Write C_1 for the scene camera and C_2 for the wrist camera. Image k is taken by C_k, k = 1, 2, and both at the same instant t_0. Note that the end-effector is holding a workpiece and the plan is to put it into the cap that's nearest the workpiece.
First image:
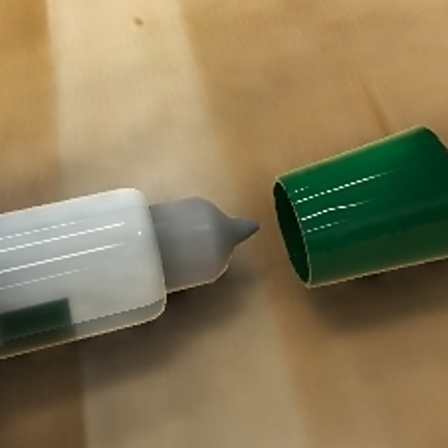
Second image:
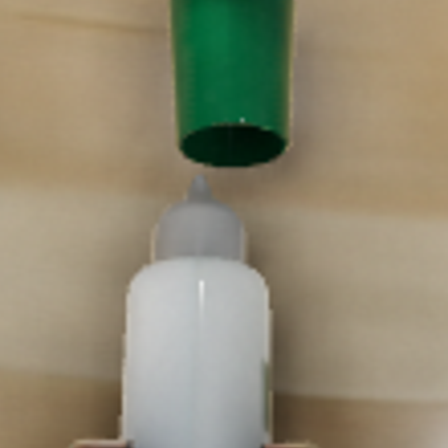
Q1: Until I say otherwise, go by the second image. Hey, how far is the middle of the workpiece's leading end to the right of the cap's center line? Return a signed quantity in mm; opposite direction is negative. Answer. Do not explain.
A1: -4
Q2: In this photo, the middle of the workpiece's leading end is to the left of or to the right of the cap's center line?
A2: Left
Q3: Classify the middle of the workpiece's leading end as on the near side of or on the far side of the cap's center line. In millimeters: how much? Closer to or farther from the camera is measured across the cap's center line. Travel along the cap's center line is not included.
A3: Far side, 2 mm
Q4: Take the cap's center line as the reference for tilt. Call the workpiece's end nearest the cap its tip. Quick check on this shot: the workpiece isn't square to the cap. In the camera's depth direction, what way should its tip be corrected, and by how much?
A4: Toward the camera, 5°
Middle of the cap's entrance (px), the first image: [290, 231]
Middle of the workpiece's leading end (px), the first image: [258, 225]
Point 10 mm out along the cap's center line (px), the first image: [219, 252]
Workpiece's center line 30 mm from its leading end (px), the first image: [40, 275]
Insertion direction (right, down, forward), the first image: [0.96, -0.23, 0.17]
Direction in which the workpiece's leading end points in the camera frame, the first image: [0.96, -0.16, 0.23]
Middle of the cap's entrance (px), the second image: [232, 146]
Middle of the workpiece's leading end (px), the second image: [199, 175]
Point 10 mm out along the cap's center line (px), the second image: [232, 217]
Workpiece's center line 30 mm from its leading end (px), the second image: [196, 393]
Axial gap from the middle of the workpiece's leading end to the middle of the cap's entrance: 3 mm
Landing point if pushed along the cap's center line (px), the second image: [200, 153]
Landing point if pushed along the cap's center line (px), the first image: [280, 218]
